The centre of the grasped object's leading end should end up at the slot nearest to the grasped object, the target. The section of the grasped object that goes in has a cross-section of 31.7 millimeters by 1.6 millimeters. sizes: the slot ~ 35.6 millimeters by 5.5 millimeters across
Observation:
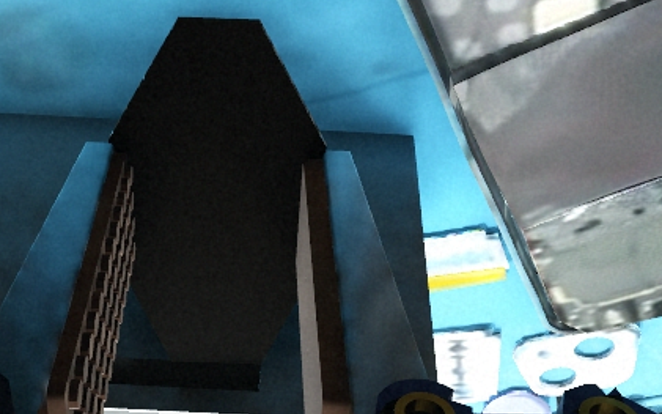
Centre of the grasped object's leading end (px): [216, 359]
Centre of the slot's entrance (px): [162, 372]
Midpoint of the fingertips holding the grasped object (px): [216, 212]
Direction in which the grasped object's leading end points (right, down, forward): [-0.04, 0.88, 0.48]
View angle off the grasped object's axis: 49 degrees
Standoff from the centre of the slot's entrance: 0.42 cm
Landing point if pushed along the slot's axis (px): [216, 371]
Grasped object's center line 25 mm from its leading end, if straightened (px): [216, 276]
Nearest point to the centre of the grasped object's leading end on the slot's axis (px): [161, 360]
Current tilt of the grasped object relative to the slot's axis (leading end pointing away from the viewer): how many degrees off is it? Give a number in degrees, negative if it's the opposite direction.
-18
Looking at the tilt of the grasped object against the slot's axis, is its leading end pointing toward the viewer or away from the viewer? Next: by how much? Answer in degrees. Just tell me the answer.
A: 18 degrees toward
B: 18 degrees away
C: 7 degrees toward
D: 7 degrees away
A
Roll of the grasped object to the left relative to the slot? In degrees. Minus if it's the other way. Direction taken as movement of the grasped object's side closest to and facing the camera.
-1
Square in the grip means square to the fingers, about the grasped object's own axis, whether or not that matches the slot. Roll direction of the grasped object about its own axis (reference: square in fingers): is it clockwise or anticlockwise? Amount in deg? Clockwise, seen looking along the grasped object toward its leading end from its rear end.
Clockwise, 1 degree
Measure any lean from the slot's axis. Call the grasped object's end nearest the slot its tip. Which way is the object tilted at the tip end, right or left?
Left
